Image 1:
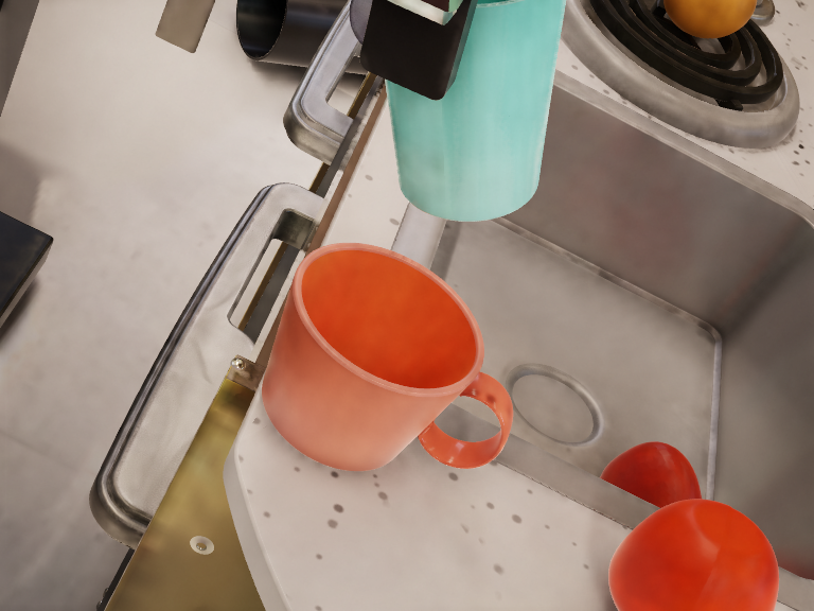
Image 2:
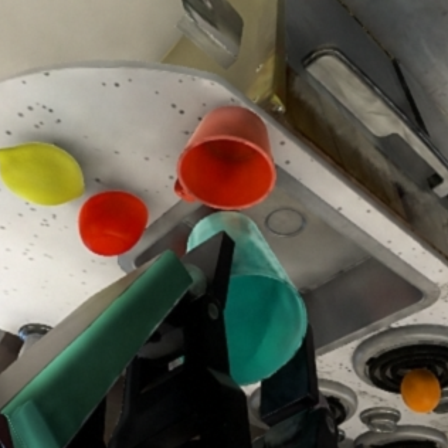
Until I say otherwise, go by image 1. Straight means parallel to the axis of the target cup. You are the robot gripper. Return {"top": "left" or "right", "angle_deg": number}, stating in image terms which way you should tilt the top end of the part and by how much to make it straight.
{"top": "right", "angle_deg": 25}
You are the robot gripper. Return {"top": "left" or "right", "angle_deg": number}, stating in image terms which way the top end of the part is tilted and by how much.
{"top": "left", "angle_deg": 25}
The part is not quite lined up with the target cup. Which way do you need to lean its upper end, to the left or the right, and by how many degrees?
To the right, 25°
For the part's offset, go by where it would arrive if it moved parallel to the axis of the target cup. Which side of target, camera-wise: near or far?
Far.
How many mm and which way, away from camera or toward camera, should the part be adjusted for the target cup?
5.7 mm toward the camera.
